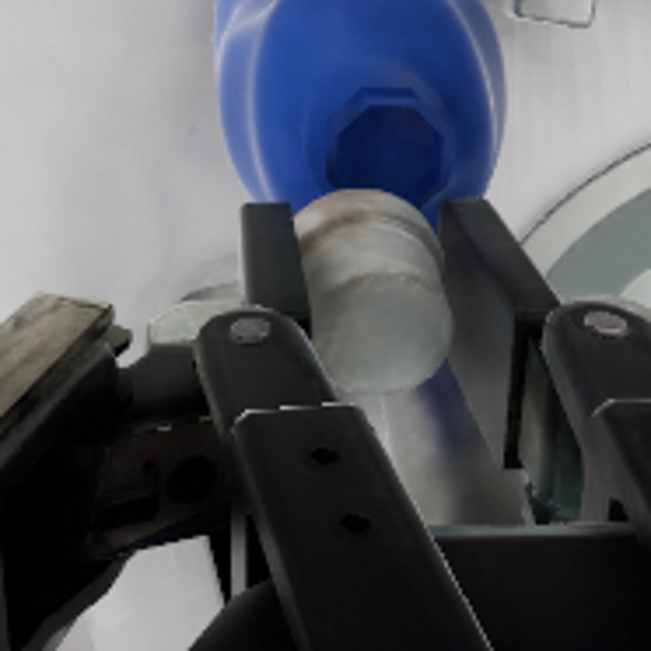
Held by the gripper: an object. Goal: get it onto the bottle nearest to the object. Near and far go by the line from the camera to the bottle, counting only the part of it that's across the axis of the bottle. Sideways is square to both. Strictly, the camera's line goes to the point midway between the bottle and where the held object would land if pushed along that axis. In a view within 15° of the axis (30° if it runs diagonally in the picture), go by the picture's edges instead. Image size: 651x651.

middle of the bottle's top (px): [389, 157]
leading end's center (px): [355, 263]
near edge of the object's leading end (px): [327, 192]
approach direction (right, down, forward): [0.08, -0.25, 0.96]
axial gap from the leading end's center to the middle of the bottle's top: 3.4 mm
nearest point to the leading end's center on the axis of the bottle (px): [392, 163]
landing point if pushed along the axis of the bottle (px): [353, 256]
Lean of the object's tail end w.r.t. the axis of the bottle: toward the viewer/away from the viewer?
away
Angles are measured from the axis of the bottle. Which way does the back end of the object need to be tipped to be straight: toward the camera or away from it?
The back end needs to be tipped toward the camera.
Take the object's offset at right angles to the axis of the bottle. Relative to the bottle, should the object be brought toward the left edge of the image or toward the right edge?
It should be brought toward the right edge.
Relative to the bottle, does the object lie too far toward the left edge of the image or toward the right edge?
It lies too far toward the left edge.
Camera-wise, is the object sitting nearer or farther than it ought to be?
farther
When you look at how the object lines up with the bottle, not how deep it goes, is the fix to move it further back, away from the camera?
No
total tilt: 6 deg
